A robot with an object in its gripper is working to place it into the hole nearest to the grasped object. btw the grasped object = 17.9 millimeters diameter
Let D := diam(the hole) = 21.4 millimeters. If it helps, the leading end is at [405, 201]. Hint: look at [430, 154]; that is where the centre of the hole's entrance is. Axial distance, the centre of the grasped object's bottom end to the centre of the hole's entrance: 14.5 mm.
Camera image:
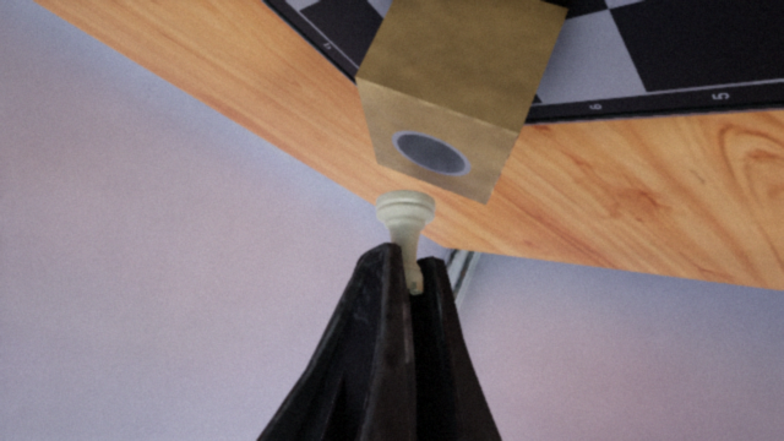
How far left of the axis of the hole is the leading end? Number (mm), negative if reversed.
1.2
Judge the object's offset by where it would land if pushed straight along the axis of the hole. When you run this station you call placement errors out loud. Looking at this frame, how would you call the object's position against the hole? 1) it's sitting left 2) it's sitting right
1
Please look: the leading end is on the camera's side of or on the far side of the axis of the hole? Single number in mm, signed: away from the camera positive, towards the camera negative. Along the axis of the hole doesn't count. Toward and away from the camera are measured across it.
5.8
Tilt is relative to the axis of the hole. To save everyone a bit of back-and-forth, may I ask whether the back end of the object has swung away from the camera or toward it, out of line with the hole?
Toward
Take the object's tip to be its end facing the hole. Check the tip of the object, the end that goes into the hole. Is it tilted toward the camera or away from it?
Away from it
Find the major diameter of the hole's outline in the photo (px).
73
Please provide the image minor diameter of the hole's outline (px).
28
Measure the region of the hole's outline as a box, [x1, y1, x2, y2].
[397, 134, 465, 172]
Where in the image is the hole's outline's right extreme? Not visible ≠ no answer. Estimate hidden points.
[464, 169]
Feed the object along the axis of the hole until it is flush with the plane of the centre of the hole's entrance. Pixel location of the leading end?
[424, 159]
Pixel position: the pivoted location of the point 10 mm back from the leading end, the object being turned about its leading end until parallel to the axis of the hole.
[392, 231]
